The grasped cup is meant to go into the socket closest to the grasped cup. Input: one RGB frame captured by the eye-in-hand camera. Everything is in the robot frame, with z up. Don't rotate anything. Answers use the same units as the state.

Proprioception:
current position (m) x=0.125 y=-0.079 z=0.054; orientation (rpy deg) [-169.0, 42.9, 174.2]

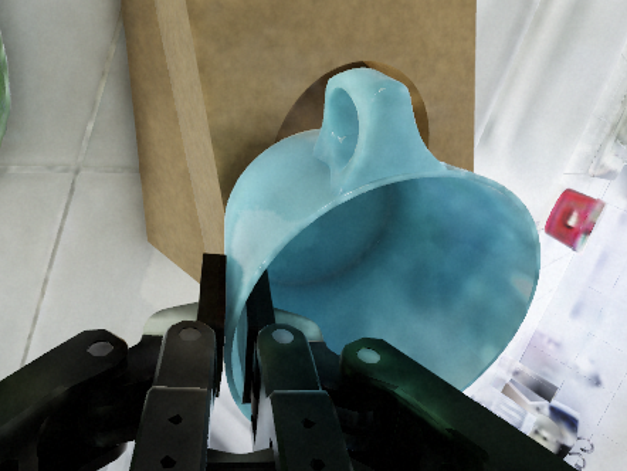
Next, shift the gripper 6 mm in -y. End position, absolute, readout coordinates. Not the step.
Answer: x=0.125 y=-0.085 z=0.054
